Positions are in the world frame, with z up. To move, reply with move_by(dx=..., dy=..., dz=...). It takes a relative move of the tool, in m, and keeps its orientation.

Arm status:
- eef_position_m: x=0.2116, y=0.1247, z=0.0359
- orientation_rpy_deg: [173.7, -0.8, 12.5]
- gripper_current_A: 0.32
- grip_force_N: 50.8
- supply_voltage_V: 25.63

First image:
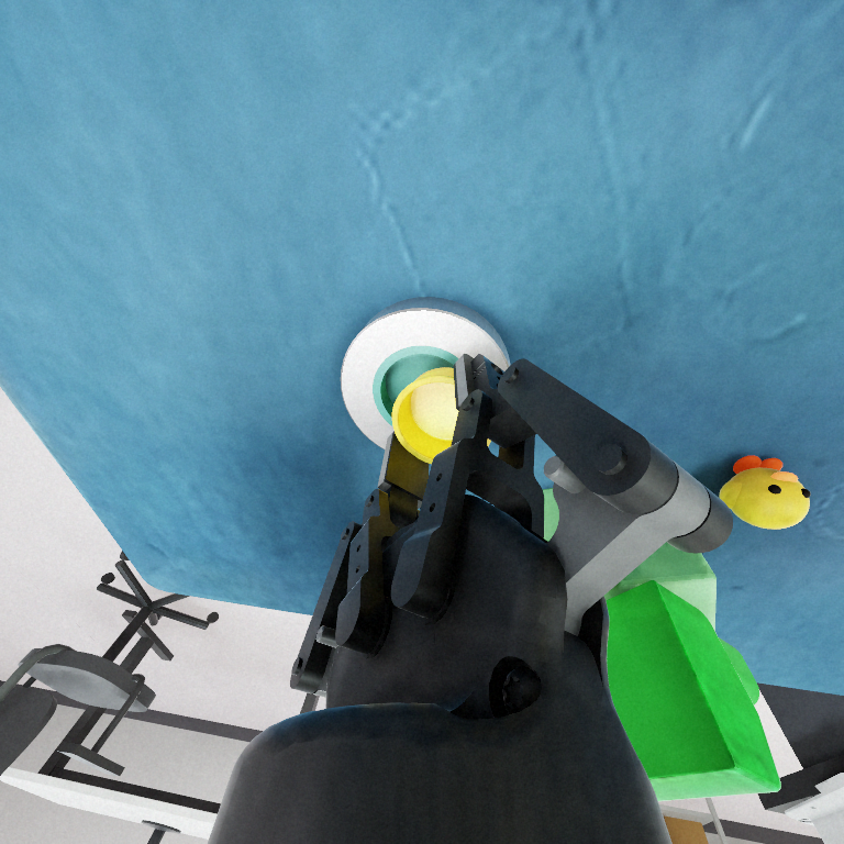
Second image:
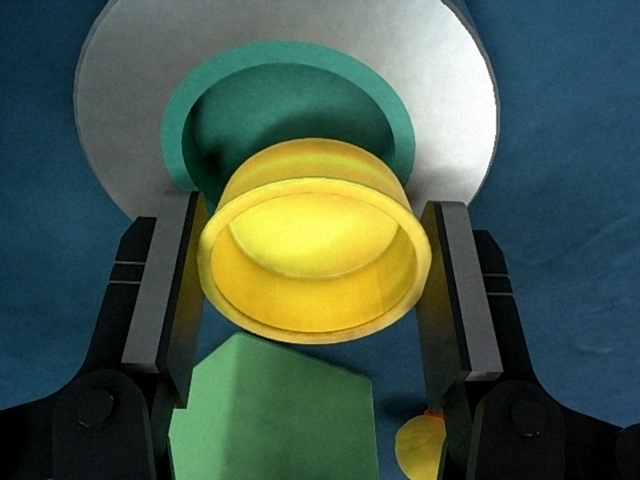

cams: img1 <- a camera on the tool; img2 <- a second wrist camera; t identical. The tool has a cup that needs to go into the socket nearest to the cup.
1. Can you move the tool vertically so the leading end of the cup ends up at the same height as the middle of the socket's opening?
move_by(dx=0.0000, dy=0.0000, dz=-0.0054)

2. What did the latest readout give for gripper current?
0.32 A

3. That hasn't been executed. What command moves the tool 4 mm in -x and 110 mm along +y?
move_by(dx=-0.0040, dy=0.1100, dz=0.0000)
